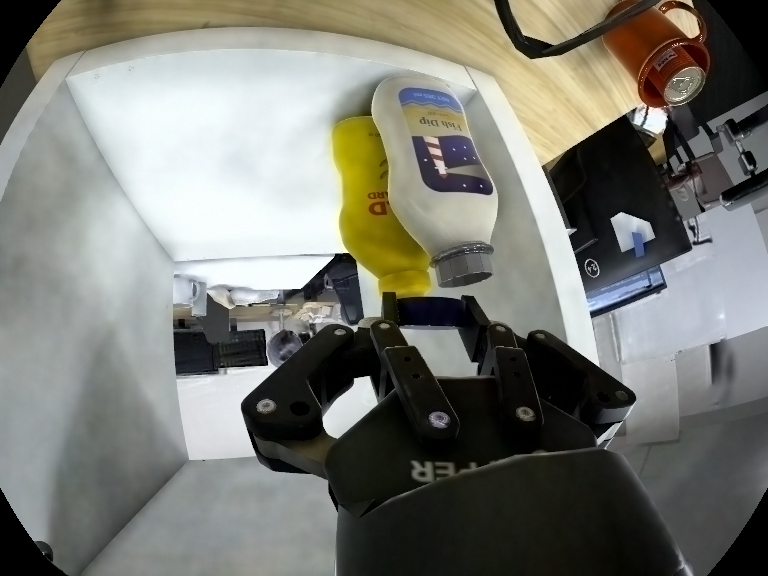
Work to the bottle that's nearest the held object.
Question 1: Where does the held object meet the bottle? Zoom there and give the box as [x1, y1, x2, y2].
[310, 180, 570, 440]
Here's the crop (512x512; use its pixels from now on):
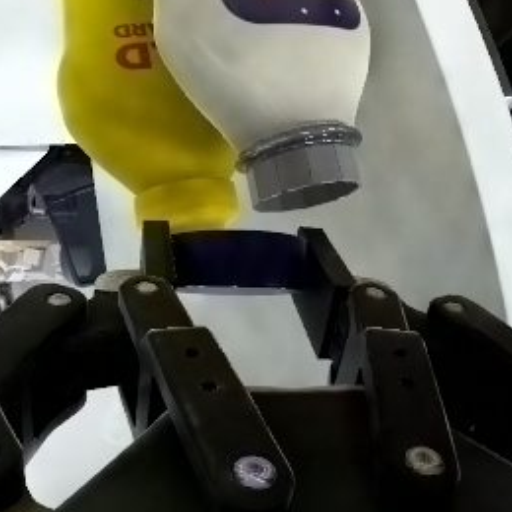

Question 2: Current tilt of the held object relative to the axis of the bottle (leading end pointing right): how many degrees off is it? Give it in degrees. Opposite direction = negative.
12

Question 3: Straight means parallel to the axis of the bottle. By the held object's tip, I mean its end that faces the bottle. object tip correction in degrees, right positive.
-12

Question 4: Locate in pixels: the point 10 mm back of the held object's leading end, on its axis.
[233, 276]

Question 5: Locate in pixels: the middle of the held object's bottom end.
[234, 241]

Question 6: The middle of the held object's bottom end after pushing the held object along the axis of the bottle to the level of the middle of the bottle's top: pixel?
[228, 207]

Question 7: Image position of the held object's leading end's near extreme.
[226, 229]

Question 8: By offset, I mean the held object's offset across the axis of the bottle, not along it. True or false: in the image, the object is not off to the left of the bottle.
False

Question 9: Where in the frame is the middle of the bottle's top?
[308, 197]

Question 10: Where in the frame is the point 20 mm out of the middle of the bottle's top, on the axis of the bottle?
[322, 263]

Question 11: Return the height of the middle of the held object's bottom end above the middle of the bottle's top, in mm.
10 mm

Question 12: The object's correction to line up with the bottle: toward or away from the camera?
Away

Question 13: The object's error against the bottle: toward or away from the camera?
Toward

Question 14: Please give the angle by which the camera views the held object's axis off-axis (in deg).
81 deg
